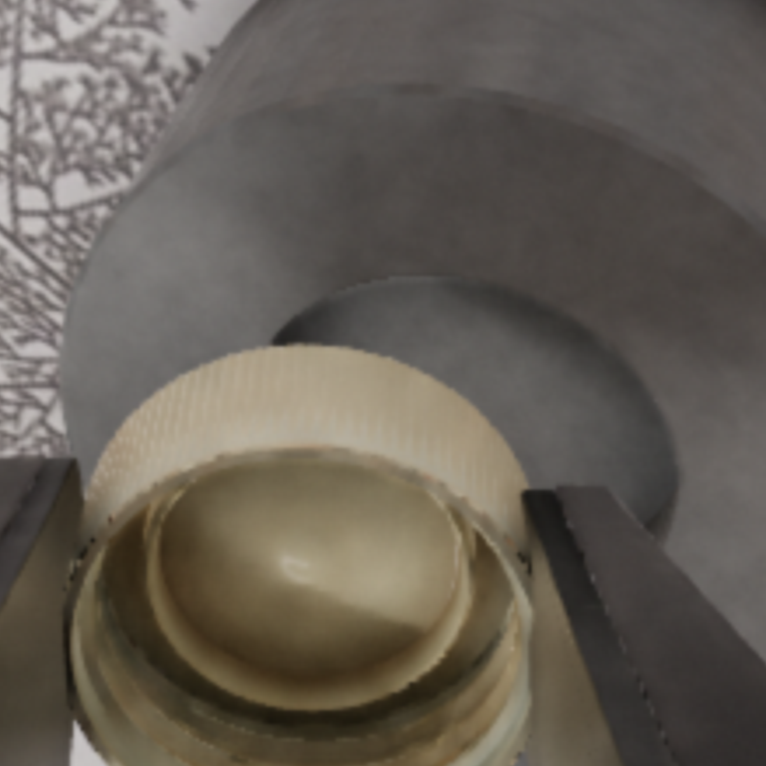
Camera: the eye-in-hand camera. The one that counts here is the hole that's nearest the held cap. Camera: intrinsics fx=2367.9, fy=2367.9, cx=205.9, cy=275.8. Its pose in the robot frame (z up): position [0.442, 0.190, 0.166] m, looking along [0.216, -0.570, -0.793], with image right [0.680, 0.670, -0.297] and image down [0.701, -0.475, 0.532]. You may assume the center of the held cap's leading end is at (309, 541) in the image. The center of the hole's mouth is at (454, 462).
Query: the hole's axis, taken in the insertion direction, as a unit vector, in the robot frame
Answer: [0.00, 0.00, -1.00]
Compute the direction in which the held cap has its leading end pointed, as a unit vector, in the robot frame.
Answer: [-0.07, -0.25, -0.97]
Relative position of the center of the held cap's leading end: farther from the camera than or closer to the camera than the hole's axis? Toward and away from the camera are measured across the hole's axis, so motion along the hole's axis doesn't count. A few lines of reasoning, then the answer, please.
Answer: Leading end at (309, 541), hole at (454, 462)
Gap along the axis ≈ 19.4 mm
Pushed straight in, it lands at (379, 376)
Its miss has a component of 52.6 px closer to the camera
Scale that way ≈ 10.67 px/mm
Offset = 52.6 / 10.67 = 4.9 mm
=> closer
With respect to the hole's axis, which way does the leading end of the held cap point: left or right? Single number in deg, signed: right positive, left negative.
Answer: -11
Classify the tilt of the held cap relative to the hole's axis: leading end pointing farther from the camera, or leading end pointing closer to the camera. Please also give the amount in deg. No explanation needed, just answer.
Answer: farther, 10°
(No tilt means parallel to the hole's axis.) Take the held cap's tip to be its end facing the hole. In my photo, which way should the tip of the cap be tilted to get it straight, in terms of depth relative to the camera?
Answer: Toward the camera
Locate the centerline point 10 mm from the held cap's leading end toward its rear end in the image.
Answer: (304, 628)
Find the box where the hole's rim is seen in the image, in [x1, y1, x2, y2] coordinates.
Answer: [242, 275, 676, 633]
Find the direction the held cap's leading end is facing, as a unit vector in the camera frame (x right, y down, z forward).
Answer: [0.07, -0.45, 0.89]
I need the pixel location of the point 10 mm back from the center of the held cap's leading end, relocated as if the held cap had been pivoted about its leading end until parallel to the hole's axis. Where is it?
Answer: (267, 639)
